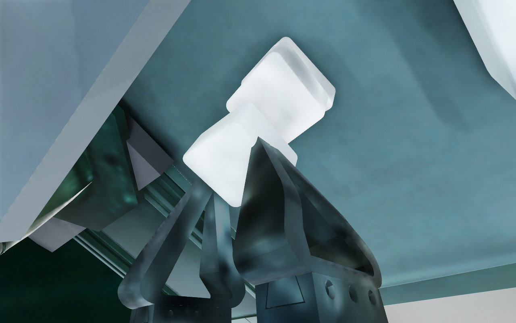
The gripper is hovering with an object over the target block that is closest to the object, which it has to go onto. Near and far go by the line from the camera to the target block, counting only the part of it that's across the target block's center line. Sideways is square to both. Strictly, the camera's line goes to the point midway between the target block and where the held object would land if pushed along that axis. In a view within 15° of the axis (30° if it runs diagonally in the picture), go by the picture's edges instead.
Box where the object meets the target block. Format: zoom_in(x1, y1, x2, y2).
zoom_in(120, 0, 370, 250)
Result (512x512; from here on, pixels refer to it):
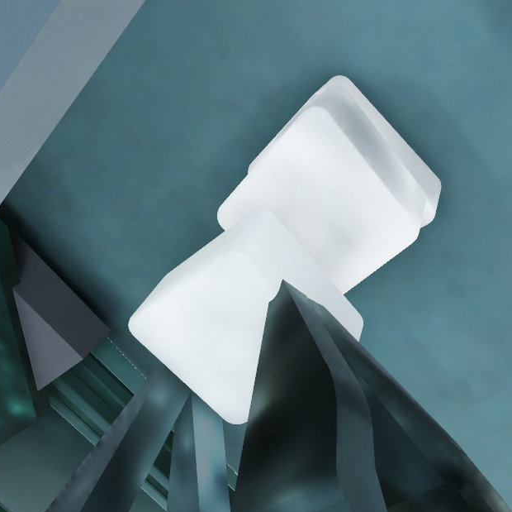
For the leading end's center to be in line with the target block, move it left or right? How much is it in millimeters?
right, 0.6 mm
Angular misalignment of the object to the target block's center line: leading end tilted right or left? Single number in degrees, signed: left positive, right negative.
2
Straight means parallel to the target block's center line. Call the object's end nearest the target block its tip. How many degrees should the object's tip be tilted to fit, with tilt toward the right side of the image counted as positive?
2°
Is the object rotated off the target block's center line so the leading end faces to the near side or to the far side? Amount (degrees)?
near side, 1°
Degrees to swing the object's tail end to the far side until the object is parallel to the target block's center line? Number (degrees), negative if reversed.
-1
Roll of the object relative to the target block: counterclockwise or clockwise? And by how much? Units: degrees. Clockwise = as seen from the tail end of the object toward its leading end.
clockwise, 6°
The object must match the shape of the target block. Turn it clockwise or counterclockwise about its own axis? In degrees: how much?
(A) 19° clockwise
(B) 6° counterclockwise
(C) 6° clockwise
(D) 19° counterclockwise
B
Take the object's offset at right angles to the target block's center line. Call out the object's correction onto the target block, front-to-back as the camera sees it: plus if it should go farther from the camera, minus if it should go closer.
-23.0 mm
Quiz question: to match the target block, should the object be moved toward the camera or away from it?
Toward it
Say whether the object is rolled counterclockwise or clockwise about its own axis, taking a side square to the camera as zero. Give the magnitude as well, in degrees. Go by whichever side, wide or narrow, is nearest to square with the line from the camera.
clockwise, 24°
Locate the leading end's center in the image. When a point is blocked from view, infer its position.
(261, 301)
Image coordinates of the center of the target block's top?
(312, 223)
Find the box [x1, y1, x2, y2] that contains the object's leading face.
[159, 199, 370, 381]
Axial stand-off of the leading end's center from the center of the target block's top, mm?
7.0 mm
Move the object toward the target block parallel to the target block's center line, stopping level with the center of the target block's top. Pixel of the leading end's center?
(269, 287)
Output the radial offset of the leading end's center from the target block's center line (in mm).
23.0 mm
